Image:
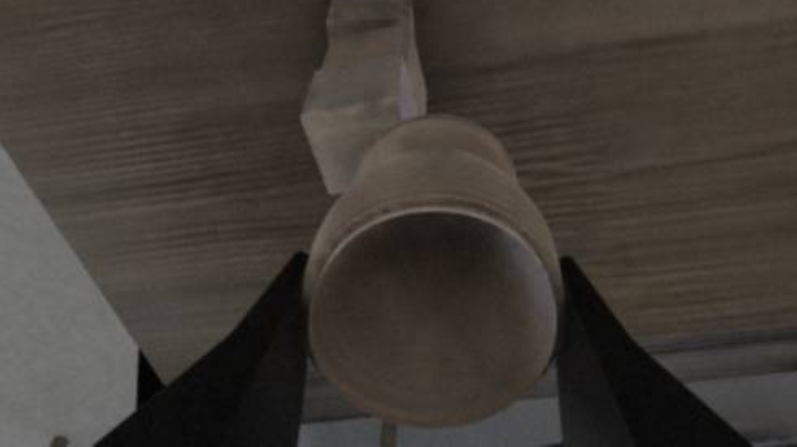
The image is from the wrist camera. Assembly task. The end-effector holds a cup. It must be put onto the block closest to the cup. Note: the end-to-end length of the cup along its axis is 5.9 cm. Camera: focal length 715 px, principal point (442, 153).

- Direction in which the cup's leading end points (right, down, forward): [0.00, -0.35, 0.94]
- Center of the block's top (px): (360, 150)
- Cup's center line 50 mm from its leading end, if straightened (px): (428, 352)
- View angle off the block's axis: 35°
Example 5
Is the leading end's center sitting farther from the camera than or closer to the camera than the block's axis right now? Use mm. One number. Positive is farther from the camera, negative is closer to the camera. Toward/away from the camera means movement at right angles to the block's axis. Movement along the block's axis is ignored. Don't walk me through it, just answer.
-13.0
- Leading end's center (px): (434, 192)
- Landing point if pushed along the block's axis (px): (437, 121)
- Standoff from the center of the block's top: 33.2 mm
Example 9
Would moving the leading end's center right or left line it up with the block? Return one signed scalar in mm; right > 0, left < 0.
-20.8
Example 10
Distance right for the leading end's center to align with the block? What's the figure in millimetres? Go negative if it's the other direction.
-20.8
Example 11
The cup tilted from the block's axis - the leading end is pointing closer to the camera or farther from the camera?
Farther
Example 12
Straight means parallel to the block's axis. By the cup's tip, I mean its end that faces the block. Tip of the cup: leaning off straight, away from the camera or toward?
Away
